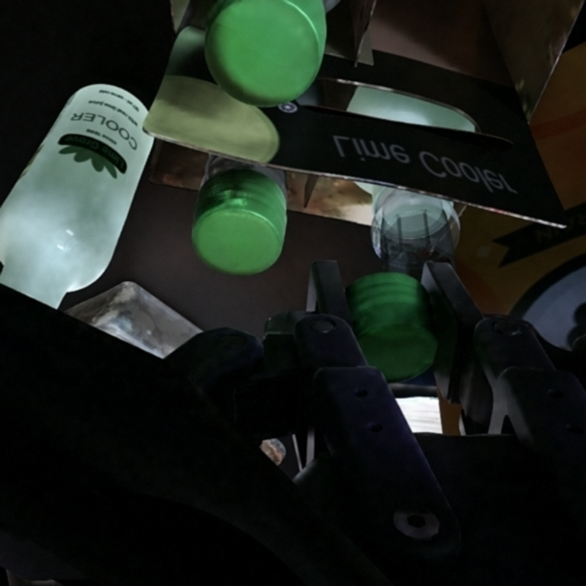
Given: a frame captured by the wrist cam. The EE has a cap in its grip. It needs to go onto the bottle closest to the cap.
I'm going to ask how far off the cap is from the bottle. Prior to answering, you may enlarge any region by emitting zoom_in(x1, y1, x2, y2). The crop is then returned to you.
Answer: zoom_in(280, 160, 540, 420)
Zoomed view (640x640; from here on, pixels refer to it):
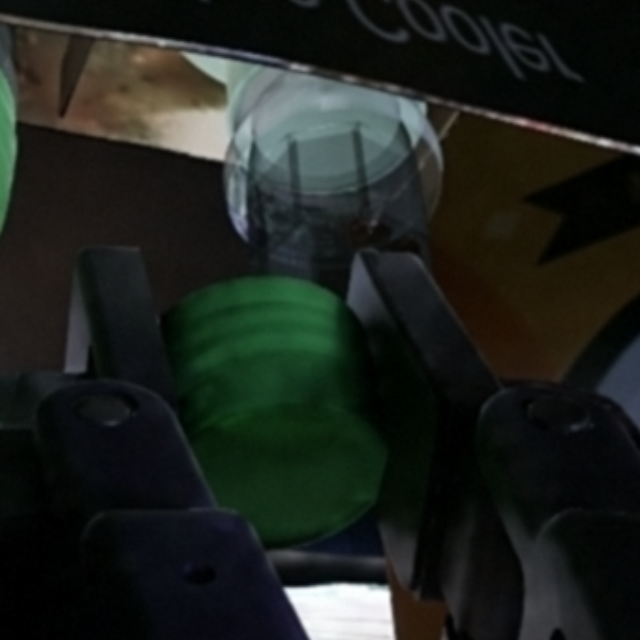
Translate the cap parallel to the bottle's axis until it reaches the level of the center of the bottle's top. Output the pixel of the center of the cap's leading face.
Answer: (246, 290)
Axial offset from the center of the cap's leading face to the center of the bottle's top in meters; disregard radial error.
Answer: 0.0102 m
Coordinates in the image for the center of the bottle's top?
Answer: (343, 275)
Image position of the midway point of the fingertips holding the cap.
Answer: (242, 332)
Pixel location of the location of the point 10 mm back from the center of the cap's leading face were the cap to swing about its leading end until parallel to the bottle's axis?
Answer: (253, 426)
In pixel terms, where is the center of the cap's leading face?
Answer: (249, 356)
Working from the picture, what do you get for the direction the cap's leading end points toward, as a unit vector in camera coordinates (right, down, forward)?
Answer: [-0.03, -0.72, 0.70]
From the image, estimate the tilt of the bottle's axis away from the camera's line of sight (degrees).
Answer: 44
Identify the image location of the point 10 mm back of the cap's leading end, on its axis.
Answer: (261, 426)
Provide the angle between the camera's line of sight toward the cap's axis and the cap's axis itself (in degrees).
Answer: 48
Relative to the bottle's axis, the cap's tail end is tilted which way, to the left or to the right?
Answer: right
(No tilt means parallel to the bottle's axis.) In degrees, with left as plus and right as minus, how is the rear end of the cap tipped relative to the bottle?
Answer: -5°
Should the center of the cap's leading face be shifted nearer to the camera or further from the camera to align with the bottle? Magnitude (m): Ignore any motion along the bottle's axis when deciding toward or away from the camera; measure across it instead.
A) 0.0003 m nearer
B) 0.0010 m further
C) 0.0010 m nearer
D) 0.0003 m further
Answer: C
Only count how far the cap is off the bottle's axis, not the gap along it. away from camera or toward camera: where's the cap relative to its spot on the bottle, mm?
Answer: away from camera, 1.0 mm
